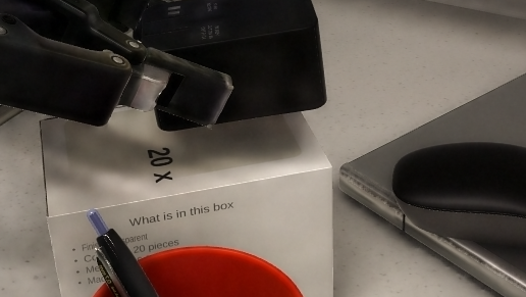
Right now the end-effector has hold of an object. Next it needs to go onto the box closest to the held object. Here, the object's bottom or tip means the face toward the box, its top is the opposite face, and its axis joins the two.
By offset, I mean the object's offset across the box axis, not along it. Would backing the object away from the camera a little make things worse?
No
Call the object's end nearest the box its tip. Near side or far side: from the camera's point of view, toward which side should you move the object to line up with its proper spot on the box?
Far side
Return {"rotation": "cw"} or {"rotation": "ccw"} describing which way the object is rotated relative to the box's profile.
{"rotation": "cw"}
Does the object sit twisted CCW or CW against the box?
It sits twisted 10° CW.
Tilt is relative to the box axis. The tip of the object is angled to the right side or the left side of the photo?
It is angled to the right side.
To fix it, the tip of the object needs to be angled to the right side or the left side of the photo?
It needs to be angled to the left side.
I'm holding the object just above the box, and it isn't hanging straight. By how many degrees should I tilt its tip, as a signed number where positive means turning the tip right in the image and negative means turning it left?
-5°
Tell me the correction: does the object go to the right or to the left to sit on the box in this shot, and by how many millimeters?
To the left, 31 millimeters
